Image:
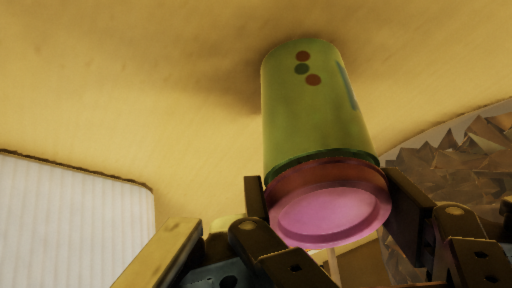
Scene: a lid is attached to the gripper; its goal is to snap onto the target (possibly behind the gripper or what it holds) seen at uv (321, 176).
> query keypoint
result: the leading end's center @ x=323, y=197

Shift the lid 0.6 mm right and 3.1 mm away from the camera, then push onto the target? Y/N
No. That move goes the wrong way. Swing the lid's rear end 2 degrees left and 12 degrees away from the camera, pivoting on its leading end. Move the lid 0.6 mm right and 3.1 mm towards the camera. Then slide it straight on.
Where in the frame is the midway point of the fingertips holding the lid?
x=318, y=192
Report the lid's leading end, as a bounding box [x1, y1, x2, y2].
[260, 156, 387, 231]
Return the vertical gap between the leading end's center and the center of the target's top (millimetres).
7.5 mm
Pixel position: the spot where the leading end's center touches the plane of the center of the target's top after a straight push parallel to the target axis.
x=320, y=180
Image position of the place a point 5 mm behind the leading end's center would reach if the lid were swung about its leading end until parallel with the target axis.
x=326, y=210
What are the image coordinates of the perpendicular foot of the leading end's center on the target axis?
x=324, y=194
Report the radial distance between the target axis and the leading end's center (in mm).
3.2 mm
